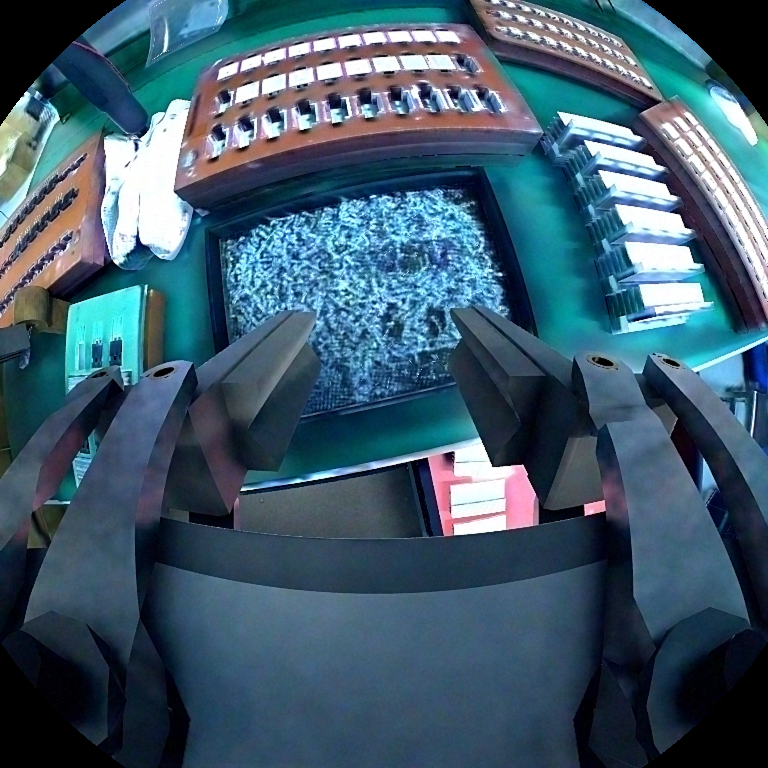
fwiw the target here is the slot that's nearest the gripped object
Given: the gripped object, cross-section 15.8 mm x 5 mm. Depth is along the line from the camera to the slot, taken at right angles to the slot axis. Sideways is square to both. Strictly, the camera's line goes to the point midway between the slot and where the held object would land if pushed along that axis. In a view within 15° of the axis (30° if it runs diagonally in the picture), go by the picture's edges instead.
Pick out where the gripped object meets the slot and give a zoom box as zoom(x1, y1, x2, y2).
zoom(0, 300, 100, 400)
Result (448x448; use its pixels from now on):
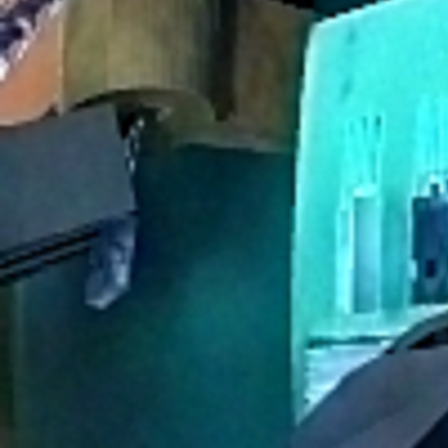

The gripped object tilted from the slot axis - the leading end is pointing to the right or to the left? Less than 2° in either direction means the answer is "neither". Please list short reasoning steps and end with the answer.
Leading end at (130, 129)
30 mm back along its center line: (109, 265)
If it were straight, that would be at (134, 268)
The difference has a component of 24.6 px to the left
At about 4.02 px/mm, that's 24.6 / 4.02 = 6.1 mm
Its rear end leans asin(6.1 / 30) = 12° that way, so its leading end points to the right
=> Right

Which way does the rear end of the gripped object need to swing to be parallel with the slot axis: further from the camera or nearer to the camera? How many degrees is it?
4° further

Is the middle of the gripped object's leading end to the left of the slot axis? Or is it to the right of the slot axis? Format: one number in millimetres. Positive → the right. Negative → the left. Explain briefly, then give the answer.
Leading end at (130, 129), slot at (136, 123)
Gap along the axis ≈ 2.7 mm
Pushed straight in, it lands at (131, 117)
Its miss has a component of 5.8 px to the left
Scale that way ≈ 3.9 px/mm
Offset = 5.8 / 3.9 = 1.5 mm
=> -1.5
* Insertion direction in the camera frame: [-0.25, -0.97, -0.01]
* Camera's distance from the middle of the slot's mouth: 37.2 cm
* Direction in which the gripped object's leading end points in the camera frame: [-0.21, -0.96, 0.20]
